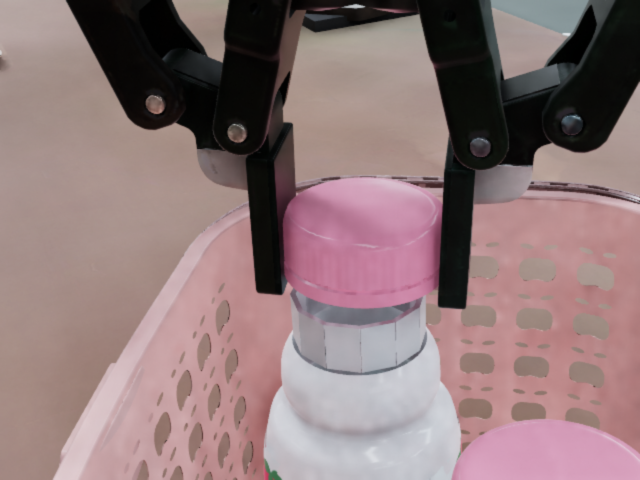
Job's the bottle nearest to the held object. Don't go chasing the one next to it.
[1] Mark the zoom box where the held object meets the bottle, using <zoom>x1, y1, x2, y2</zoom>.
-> <zoom>220, 130, 460, 370</zoom>
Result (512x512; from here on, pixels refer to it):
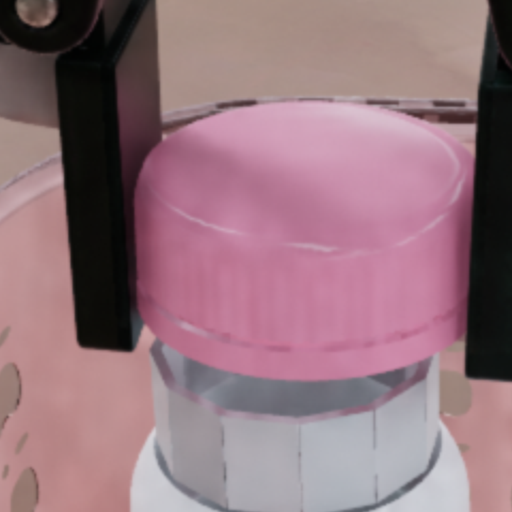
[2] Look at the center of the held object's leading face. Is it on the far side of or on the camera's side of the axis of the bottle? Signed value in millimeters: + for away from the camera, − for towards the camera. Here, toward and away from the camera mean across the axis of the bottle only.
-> -3
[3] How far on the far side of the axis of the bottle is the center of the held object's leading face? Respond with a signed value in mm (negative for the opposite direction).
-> -3
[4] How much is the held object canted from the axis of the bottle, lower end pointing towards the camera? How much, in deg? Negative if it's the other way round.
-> 1
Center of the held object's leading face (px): (309, 291)
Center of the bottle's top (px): (293, 342)
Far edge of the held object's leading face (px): (306, 214)
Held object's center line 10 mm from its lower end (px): (308, 214)
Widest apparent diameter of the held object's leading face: 346 px
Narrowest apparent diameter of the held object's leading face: 165 px
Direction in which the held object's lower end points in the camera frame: [0.03, 0.89, 0.45]
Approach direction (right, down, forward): [0.04, 0.88, 0.47]
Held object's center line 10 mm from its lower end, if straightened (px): (307, 215)
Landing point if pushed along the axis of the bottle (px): (310, 354)
